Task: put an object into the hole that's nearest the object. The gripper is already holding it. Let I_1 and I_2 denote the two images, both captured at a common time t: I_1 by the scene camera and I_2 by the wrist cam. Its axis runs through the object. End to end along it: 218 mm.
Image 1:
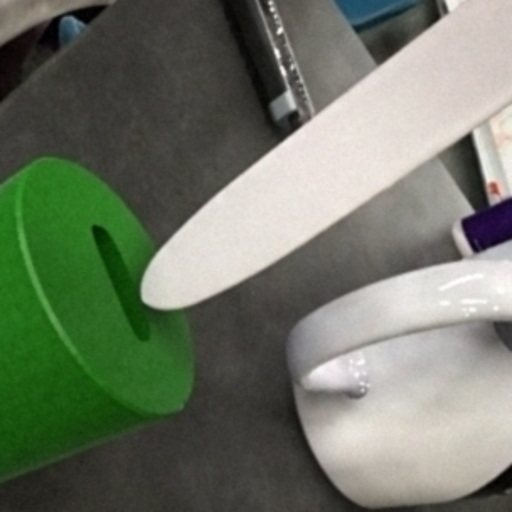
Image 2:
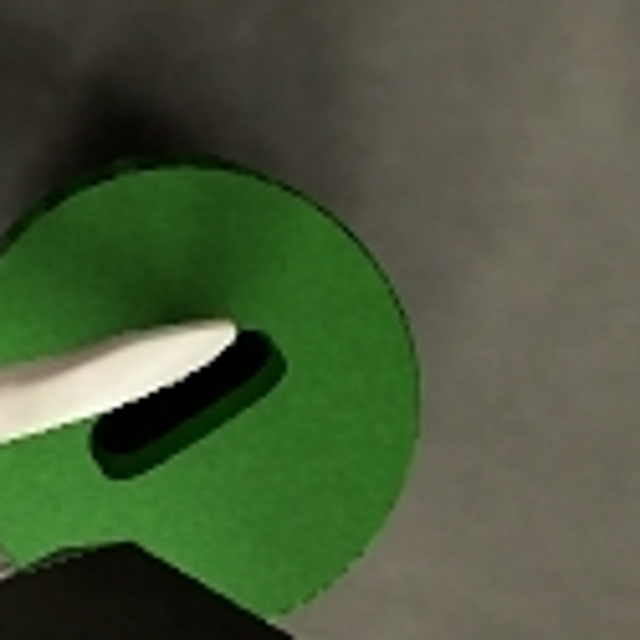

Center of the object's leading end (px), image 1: (144, 300)
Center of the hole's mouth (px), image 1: (123, 282)
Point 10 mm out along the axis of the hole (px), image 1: (176, 254)
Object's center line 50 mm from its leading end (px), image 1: (428, 93)
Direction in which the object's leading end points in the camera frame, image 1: [-0.79, 0.56, 0.25]
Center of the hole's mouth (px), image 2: (184, 400)
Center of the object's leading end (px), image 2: (201, 355)
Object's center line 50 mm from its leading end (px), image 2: (84, 379)
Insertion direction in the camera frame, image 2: [0.04, -0.05, 1.00]
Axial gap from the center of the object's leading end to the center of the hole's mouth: 1.0 mm
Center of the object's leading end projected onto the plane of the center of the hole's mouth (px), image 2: (201, 354)
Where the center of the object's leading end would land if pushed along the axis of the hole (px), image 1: (139, 303)

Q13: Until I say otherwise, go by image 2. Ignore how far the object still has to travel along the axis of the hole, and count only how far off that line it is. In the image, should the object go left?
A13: Yes

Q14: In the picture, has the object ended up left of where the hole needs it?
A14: No

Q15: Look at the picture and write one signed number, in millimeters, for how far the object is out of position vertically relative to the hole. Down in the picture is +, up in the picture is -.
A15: -4.3 mm

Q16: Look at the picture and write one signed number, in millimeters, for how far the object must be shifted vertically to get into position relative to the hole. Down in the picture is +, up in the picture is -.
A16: +4.3 mm

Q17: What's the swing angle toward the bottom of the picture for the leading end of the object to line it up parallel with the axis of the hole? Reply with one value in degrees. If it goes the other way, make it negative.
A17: 0

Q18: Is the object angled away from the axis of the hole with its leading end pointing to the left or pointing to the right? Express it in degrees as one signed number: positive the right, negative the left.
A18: 12

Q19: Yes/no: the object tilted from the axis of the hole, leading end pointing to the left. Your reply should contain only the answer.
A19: No
